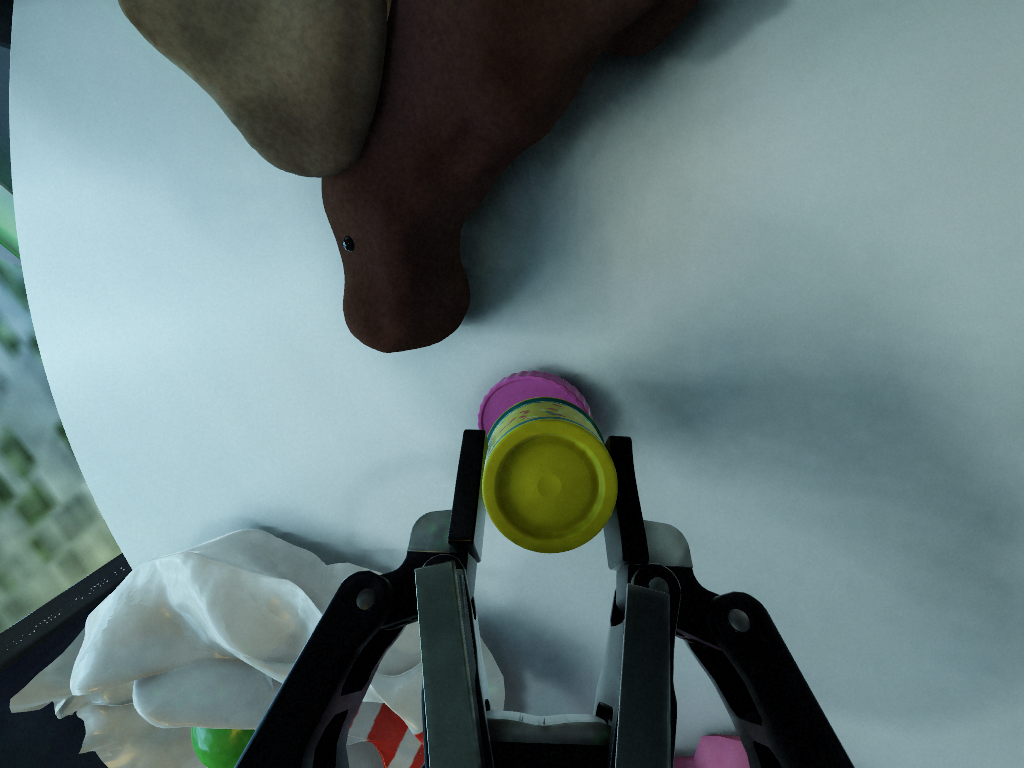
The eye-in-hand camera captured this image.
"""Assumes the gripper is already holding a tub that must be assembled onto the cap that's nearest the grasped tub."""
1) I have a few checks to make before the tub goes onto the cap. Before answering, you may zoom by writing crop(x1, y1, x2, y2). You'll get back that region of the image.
crop(380, 300, 740, 660)
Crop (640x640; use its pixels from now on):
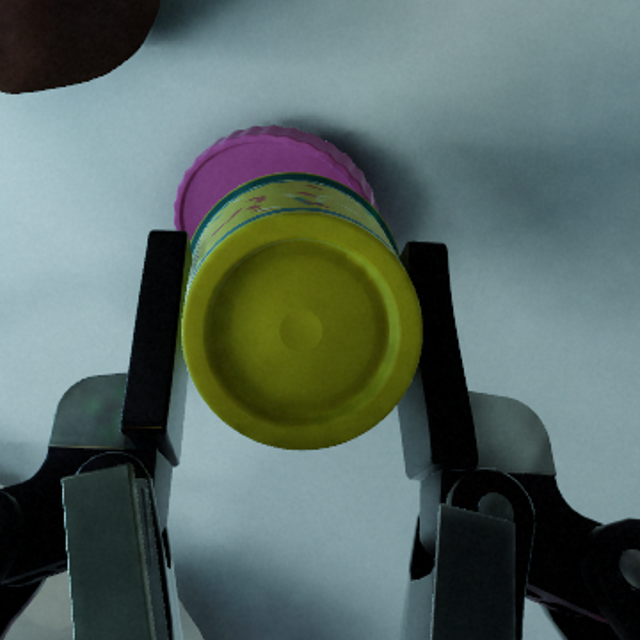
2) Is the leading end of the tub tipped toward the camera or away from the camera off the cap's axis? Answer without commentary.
away
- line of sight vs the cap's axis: 32.9 degrees
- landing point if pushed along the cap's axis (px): x=310, y=227
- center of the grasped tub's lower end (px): x=291, y=276
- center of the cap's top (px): x=272, y=228
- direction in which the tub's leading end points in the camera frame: [0.05, 0.00, 1.00]
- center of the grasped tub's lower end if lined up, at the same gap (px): x=248, y=277
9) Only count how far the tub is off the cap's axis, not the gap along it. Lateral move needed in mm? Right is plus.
-9 mm
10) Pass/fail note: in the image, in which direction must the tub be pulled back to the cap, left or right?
Left
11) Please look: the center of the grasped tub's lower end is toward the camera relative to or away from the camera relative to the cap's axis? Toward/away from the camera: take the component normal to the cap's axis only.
toward
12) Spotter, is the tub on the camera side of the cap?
Yes
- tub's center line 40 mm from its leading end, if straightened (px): x=240, y=405
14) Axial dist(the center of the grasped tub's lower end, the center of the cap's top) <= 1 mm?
no
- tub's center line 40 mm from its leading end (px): x=299, y=321
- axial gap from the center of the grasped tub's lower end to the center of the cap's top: 22 mm
